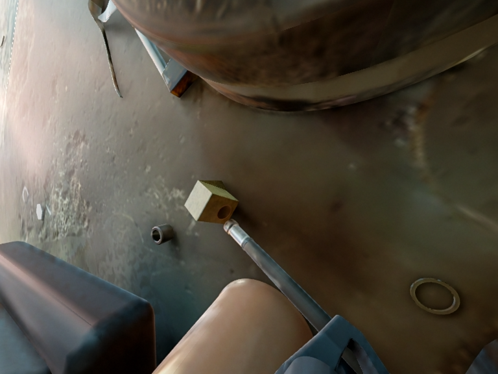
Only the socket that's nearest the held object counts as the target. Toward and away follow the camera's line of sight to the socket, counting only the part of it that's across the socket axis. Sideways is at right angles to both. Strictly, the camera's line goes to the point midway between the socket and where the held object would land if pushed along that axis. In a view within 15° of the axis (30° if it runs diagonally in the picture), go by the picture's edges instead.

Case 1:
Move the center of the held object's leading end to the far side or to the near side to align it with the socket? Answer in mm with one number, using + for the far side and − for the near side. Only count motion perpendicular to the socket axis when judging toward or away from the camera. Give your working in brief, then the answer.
Leading end at (228, 223), socket at (224, 212)
Gap along the axis ≈ 9.9 mm
Pushed straight in, it lands at (223, 218)
Its miss has a component of 3.5 px to the far side
Scale that way ≈ 0.62 px/mm
Offset = 3.5 / 0.62 = 5.6 mm
Answer: -5.6
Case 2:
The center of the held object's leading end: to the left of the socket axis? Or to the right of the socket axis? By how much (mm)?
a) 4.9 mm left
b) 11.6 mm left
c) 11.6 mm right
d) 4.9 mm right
a
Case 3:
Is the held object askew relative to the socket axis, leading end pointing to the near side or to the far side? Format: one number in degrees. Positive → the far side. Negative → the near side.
-1
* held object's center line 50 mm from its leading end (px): (263, 260)
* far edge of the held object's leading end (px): (231, 226)
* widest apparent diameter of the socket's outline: 16 px
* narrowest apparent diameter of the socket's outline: 10 px
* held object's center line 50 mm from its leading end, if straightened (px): (263, 259)
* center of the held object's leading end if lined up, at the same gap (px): (229, 217)
